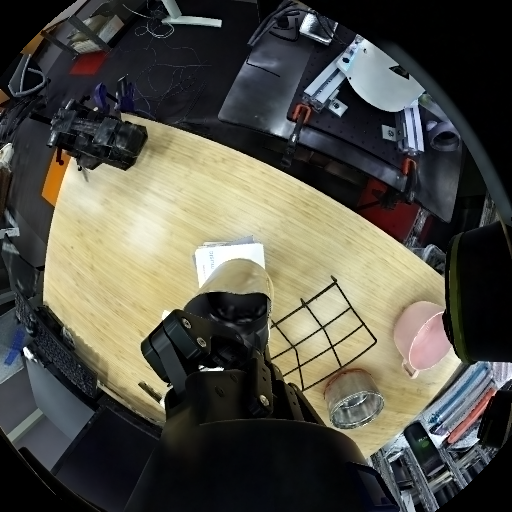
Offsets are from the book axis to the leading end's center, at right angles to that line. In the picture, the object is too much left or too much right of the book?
Too much right
